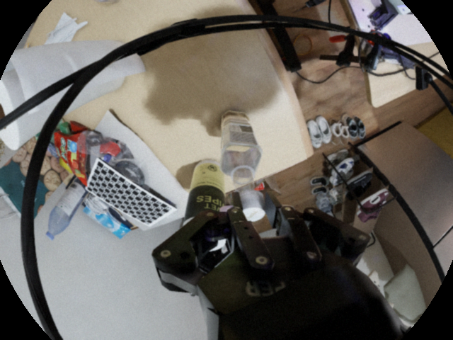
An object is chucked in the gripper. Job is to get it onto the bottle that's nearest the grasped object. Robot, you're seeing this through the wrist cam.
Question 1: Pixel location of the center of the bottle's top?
[244, 185]

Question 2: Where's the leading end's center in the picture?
[248, 198]

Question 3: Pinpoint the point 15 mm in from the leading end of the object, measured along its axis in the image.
[250, 210]

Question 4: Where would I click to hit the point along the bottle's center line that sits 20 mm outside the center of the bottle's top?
[245, 197]

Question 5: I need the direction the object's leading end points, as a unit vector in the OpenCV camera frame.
[-0.04, -0.69, 0.72]

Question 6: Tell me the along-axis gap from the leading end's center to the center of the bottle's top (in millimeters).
25.7 mm

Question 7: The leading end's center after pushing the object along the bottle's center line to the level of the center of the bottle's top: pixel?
[246, 183]

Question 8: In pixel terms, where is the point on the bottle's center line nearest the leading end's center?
[246, 201]

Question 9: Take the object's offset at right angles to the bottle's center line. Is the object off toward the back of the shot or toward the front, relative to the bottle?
Toward the front

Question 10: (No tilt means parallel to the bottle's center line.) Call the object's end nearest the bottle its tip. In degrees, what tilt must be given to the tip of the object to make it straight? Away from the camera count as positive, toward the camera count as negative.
+7°

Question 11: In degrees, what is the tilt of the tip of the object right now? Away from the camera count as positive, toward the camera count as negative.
-7°
